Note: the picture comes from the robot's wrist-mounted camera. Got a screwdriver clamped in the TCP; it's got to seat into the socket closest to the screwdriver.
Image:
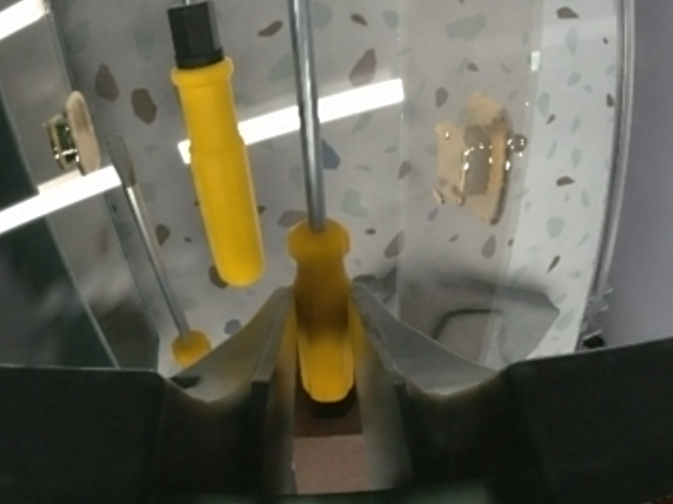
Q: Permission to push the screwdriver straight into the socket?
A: Not yet. Move the screwdriver 2.8 mm to the near side. Then guide it straight in.
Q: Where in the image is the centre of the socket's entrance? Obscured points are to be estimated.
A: (329, 399)
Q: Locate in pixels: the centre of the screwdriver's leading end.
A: (328, 385)
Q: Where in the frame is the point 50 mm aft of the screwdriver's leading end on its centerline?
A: (321, 280)
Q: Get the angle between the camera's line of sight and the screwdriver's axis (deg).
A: 37 degrees
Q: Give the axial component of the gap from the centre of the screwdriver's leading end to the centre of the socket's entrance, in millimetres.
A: 4.9 mm
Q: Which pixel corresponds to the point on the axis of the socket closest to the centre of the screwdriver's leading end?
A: (329, 391)
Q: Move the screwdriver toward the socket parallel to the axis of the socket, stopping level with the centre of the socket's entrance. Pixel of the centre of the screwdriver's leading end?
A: (328, 393)
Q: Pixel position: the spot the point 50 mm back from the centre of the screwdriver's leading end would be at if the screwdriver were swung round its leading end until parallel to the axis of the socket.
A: (324, 279)
